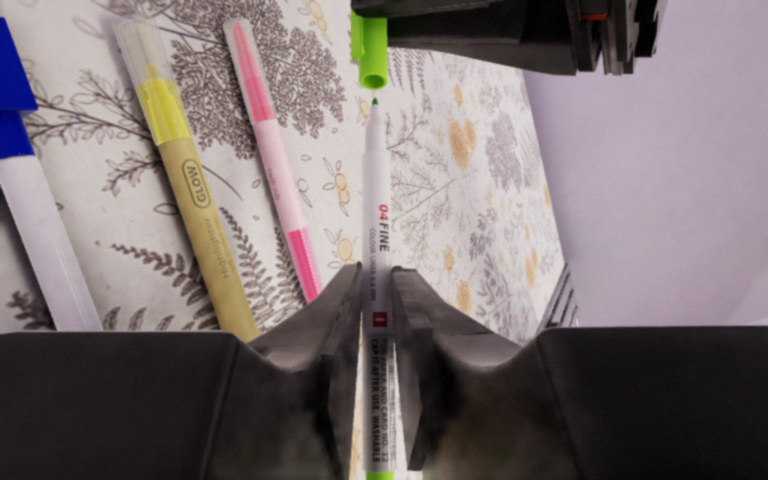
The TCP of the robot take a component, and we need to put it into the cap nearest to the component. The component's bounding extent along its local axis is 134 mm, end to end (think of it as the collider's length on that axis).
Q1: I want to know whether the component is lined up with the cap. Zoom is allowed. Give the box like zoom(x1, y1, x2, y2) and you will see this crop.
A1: zoom(300, 40, 450, 190)
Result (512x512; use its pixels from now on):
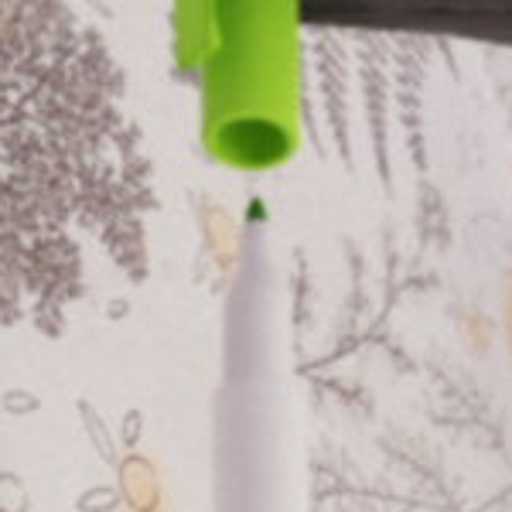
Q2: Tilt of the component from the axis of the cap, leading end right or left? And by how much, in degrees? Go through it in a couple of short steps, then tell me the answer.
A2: Leading end at (256, 198)
30 mm back along its center line: (259, 454)
If it were straight, that would be at (259, 453)
The difference has a component of 0.0 px left
At about 9.62 px/mm, that's 0.0 / 9.62 = 0.0 mm
Its tail end leans asin(0.0 / 30) = 0° that way
Answer: 0°
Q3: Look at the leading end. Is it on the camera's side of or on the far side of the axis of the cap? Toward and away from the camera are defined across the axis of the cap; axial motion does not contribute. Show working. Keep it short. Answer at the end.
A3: Leading end at (256, 198), cap at (250, 142)
Gap along the axis ≈ 9.4 mm
Pushed straight in, it lands at (255, 123)
Its miss has a component of 18.2 px towards the camera
Scale that way ≈ 5.44 px/mm
Offset = 18.2 / 5.44 = 3.3 mm
Answer: Camera's side
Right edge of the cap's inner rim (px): (287, 141)
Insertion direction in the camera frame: [-0.02, -0.96, 0.26]
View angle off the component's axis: 58°
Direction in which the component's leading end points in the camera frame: [-0.02, -0.97, 0.26]
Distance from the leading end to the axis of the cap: 3.4 mm
